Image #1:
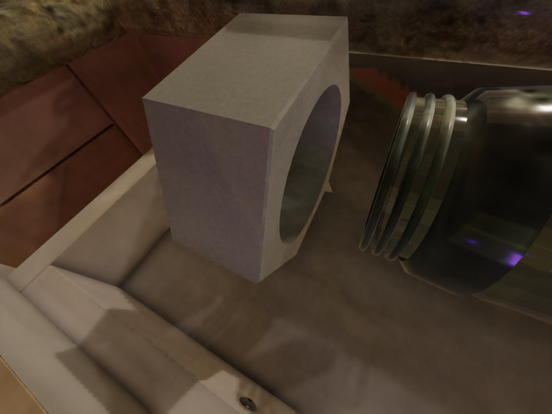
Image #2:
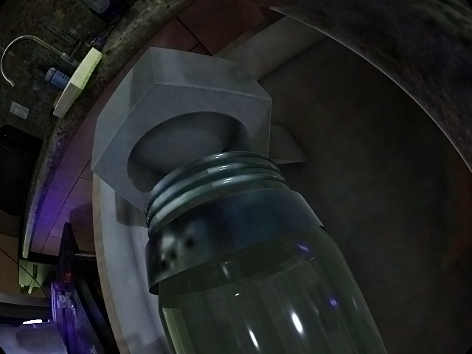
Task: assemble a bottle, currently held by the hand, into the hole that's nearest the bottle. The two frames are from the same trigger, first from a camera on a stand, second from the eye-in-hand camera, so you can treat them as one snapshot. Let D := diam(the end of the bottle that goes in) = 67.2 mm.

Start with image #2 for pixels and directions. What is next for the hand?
Tilt the bottle's rear end 4° away from the viewer, pivoting on its leading end. Shift the bottle 4.7 mm to the left and 4.4 mm away from the viewer. Then slide it straight in.
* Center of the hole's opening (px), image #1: (314, 172)
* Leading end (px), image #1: (380, 177)
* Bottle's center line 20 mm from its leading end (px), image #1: (438, 189)
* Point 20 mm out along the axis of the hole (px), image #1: (360, 186)
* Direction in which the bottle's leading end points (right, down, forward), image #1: [-0.88, -0.28, 0.38]
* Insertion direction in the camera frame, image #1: [-0.89, -0.33, 0.33]
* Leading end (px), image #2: (215, 201)
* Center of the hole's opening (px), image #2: (192, 164)
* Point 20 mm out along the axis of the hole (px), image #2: (203, 197)
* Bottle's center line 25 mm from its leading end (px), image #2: (234, 253)
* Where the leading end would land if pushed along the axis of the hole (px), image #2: (199, 157)
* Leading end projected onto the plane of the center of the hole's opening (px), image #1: (319, 160)

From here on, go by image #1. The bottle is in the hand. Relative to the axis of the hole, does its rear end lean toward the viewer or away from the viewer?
Toward

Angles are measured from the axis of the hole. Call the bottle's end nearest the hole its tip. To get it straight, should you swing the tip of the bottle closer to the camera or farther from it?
closer
